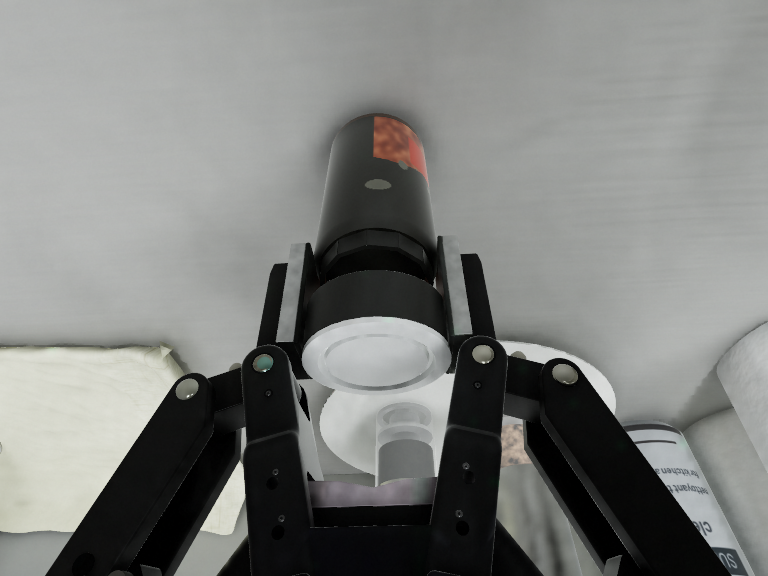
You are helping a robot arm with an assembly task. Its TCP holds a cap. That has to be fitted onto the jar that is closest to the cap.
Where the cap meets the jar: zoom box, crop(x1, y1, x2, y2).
crop(230, 180, 460, 410)
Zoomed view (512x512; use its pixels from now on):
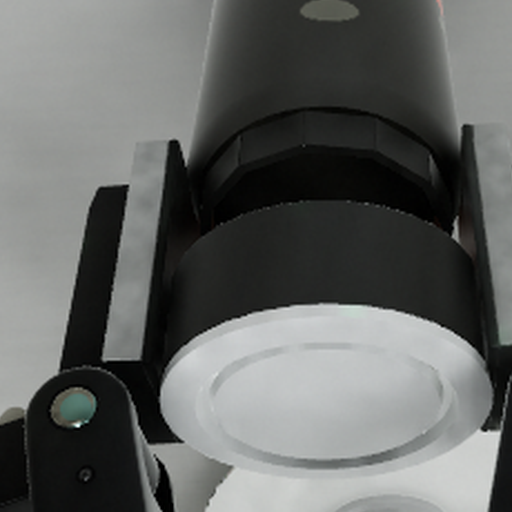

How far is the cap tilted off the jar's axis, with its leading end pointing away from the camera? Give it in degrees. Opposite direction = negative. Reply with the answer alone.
-7

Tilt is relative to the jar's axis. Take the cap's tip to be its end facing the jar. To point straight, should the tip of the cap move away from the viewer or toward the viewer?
away

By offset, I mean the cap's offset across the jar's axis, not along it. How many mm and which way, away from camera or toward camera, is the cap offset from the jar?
1.8 mm away from the camera.

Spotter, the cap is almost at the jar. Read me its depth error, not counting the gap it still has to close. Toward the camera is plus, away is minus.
-1.8 mm
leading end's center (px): (325, 299)
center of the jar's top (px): (325, 242)
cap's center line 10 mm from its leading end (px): (326, 363)
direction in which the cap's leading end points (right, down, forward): [-0.02, -0.79, 0.62]
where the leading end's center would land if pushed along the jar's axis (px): (326, 251)
